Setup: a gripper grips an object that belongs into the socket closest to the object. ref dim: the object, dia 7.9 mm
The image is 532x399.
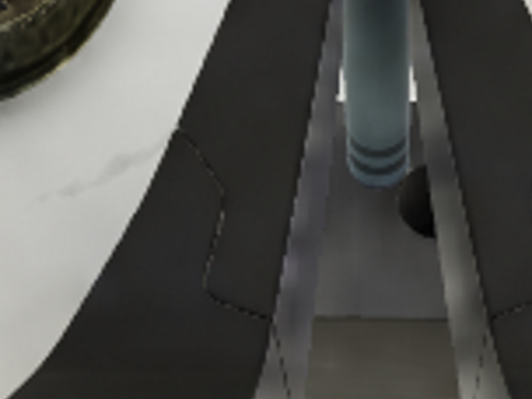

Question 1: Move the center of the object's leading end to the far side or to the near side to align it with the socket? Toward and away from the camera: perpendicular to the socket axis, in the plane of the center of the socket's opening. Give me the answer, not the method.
Near side
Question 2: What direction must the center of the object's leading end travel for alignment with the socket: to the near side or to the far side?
Near side
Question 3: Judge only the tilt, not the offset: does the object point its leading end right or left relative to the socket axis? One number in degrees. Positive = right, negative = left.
-0.2
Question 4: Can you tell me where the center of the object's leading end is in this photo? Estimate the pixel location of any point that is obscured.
(378, 166)
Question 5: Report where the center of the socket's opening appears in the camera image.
(438, 200)
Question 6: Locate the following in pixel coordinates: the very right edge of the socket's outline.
(480, 200)
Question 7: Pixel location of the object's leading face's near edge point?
(378, 192)
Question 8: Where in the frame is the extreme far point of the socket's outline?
(438, 162)
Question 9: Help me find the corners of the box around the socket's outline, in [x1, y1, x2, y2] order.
[397, 162, 480, 238]
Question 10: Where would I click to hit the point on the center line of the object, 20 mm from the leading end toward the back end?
(377, 95)
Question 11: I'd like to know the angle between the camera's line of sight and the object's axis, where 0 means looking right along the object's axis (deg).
25.0
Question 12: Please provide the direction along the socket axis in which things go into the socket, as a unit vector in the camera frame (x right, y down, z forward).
[0.04, 0.45, 0.89]
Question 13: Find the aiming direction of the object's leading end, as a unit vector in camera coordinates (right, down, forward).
[0.04, 0.45, 0.89]
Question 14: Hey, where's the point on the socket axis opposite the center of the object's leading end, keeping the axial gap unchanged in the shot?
(439, 183)
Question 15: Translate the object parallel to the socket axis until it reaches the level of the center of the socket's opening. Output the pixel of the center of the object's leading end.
(379, 183)
